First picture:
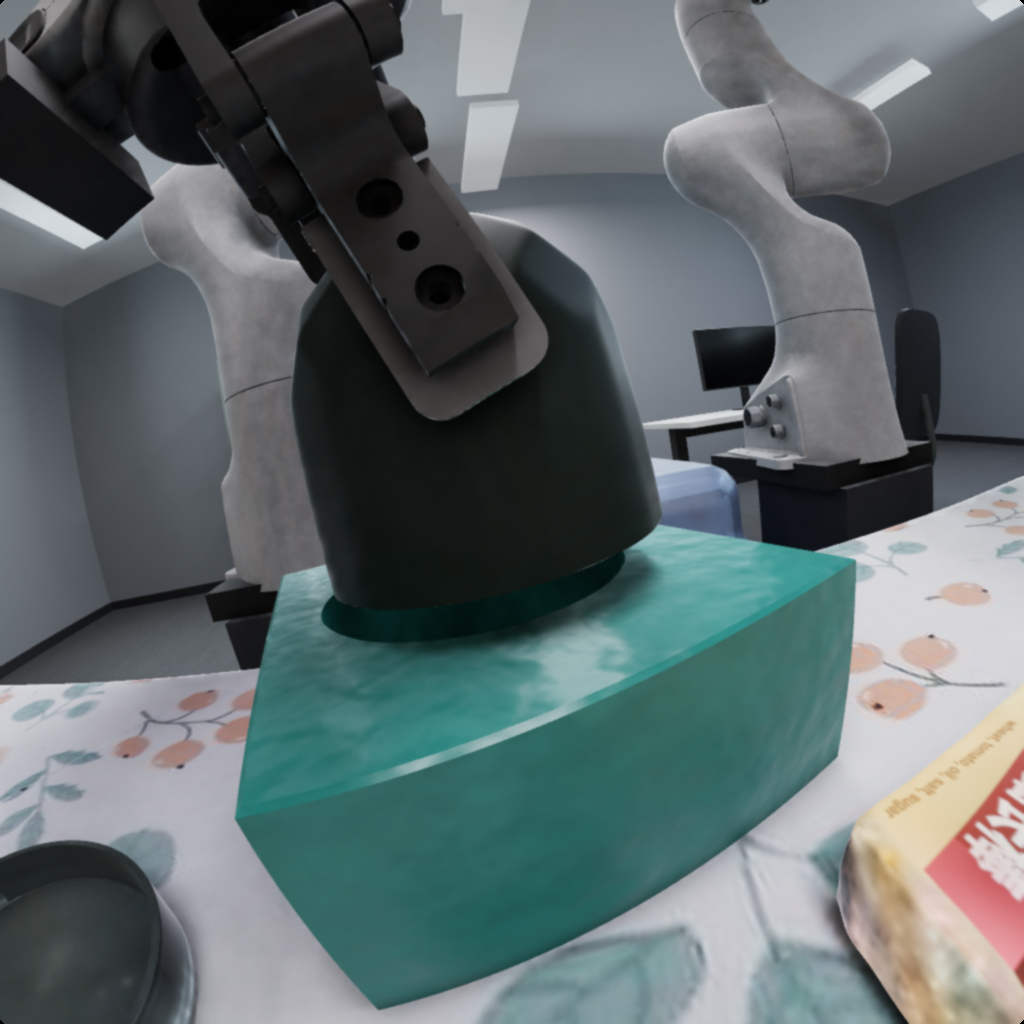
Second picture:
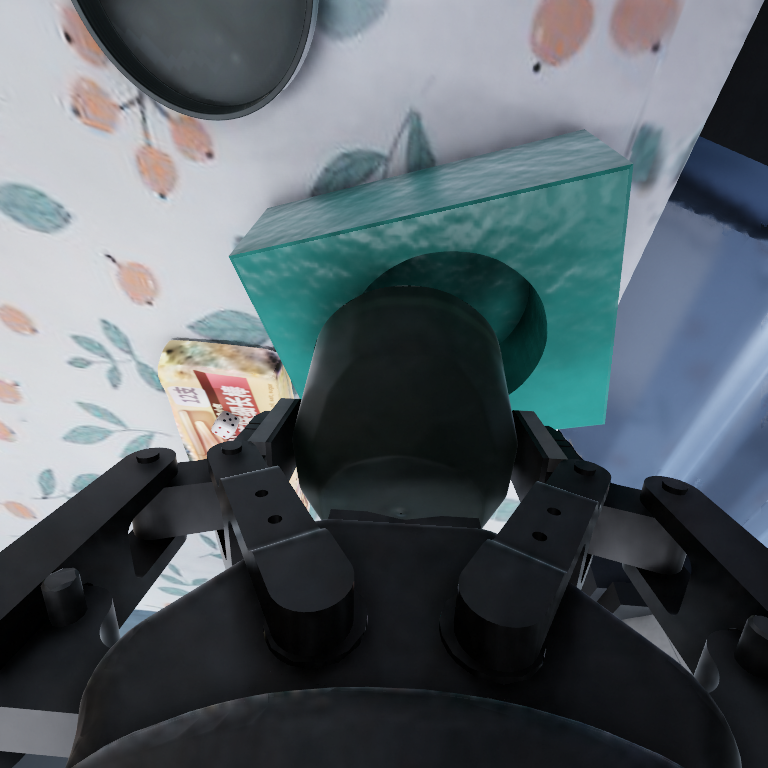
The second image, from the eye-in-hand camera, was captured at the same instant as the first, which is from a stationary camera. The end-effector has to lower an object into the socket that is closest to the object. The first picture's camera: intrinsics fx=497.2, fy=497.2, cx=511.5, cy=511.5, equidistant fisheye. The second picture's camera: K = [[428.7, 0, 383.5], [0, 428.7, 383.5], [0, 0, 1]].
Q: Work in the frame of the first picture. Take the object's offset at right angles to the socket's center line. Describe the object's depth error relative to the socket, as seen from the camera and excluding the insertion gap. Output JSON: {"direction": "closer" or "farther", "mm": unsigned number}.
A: {"direction": "closer", "mm": 15.4}

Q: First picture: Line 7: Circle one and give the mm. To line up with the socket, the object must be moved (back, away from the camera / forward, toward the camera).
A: Back, away from the camera, 15.4 mm

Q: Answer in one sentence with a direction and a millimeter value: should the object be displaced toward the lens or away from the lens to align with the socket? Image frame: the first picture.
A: It should be displaced 15.4 mm away from the lens.

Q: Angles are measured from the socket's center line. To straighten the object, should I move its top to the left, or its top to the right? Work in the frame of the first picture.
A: Top to the right

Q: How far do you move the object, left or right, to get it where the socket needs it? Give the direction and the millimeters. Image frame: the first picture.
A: 7.6 mm left

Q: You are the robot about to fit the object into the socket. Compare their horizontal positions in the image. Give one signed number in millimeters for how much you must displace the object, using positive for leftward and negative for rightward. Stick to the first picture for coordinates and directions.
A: +7.6 mm

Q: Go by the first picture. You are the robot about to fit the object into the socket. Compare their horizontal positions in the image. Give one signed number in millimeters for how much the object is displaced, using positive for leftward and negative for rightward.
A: -7.6 mm
